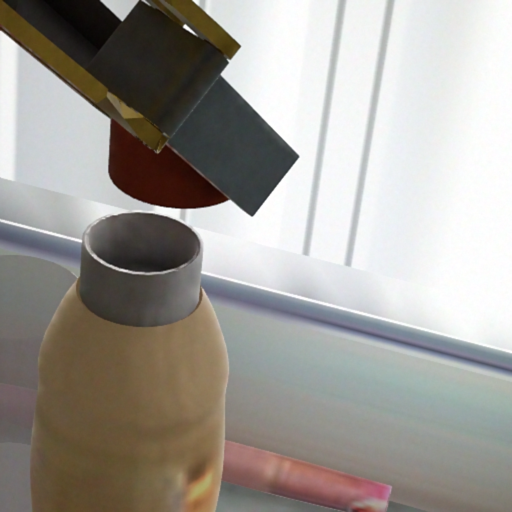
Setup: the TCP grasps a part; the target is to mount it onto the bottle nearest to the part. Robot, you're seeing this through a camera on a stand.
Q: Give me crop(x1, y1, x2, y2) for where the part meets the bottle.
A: crop(30, 100, 310, 380)
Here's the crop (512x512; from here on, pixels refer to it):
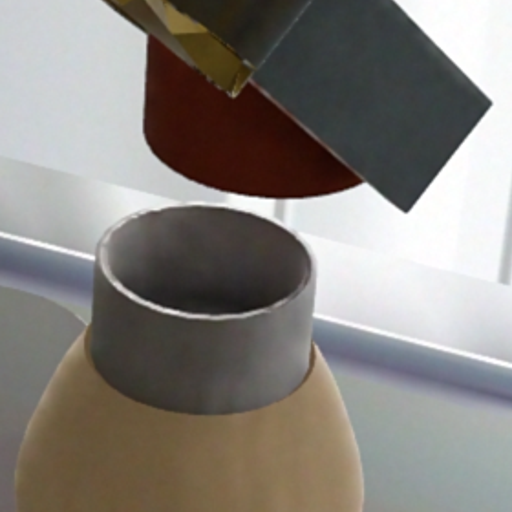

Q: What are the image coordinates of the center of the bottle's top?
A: [206, 259]

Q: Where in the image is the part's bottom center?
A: [270, 132]

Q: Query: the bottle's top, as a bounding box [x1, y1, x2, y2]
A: [94, 200, 318, 322]

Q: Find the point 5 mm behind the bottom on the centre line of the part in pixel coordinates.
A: [272, 105]

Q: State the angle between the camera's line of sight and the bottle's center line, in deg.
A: 57

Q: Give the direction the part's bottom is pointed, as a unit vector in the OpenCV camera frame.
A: [-0.09, 0.84, 0.54]

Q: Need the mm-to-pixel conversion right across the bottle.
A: 6.2

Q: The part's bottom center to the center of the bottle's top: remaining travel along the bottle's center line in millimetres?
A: 23.4 mm

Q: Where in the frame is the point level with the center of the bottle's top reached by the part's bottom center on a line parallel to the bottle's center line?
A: [259, 257]

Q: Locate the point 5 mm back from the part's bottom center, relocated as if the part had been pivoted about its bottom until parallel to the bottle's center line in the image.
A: [272, 105]

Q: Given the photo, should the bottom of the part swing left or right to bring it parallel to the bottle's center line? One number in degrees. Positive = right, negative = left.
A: -1

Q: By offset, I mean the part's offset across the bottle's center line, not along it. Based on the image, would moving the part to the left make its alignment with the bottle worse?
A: No

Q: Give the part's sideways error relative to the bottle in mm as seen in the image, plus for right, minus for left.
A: +8.3 mm

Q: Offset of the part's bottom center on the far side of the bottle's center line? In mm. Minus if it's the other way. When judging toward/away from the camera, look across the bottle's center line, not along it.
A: 1.8

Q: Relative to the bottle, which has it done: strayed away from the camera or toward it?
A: away

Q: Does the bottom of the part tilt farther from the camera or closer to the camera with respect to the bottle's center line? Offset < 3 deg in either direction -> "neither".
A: neither
